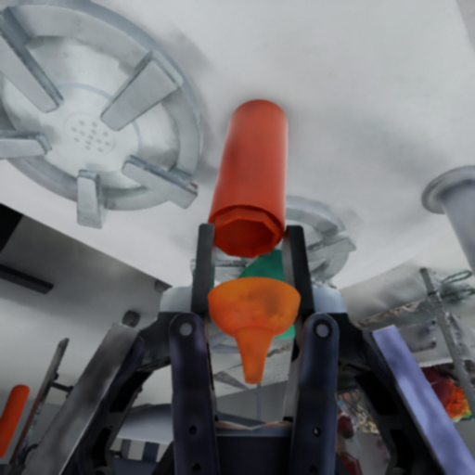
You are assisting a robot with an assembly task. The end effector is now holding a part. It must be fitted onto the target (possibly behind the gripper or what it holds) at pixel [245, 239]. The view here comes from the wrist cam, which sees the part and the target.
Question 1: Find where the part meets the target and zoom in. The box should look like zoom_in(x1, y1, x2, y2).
zoom_in(110, 220, 340, 450)
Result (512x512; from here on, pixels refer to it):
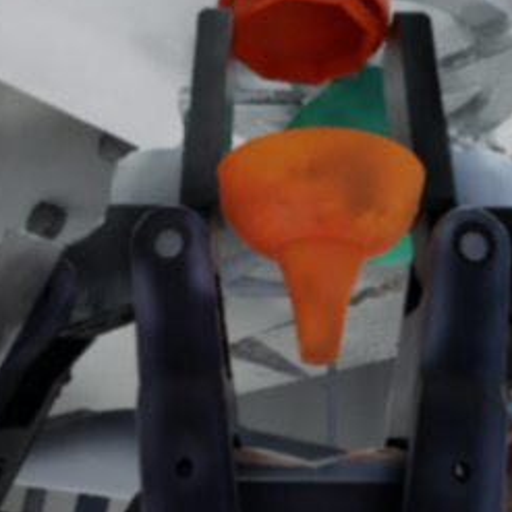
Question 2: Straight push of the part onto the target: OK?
Not yet. Tilt the part's tail end 3.1° left, pivoting on its leading end. Move the part 3.7 mm left. Then guide it straight on.
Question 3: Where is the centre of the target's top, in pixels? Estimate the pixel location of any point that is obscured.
[301, 42]
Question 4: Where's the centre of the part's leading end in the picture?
[318, 180]
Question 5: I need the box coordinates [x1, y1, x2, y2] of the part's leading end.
[214, 124, 423, 224]
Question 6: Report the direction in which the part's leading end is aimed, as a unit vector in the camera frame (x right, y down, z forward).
[-0.01, -0.77, 0.63]
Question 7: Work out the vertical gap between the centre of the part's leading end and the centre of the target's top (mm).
28.6 mm
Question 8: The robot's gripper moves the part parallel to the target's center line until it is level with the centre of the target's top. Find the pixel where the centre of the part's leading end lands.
[320, 47]
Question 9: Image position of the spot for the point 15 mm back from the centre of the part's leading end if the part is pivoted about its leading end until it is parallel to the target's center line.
[318, 266]
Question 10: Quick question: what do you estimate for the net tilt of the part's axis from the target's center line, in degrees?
3.1°
